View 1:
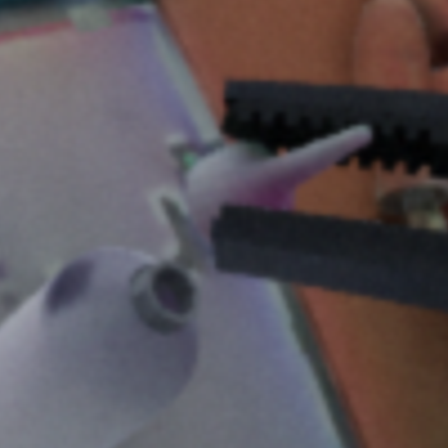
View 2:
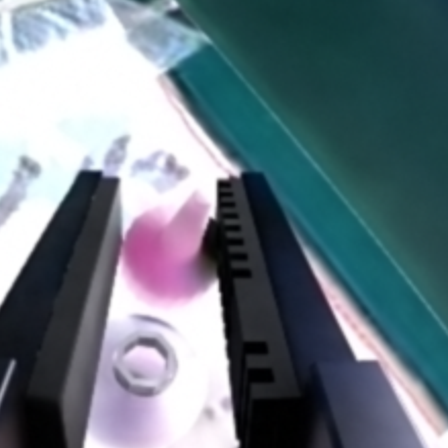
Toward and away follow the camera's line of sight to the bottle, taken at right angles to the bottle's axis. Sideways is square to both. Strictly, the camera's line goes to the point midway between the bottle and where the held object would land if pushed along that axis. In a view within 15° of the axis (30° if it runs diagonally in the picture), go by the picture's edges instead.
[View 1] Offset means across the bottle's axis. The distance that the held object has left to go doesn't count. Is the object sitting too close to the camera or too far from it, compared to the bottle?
Too close

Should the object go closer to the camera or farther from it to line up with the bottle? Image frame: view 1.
Farther

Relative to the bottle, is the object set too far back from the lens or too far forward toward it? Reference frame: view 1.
Too far forward toward the lens, 4 mm.

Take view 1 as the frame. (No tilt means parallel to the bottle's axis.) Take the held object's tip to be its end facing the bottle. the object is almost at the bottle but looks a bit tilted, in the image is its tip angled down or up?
its tip is angled up.

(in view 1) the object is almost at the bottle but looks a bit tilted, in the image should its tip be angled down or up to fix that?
its tip should be angled down.

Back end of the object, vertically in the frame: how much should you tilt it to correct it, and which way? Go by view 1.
8.5°, up

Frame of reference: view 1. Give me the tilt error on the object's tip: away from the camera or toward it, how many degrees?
Toward the camera, 8.9°

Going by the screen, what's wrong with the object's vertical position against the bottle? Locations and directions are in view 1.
It's high

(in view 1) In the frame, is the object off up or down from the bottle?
up
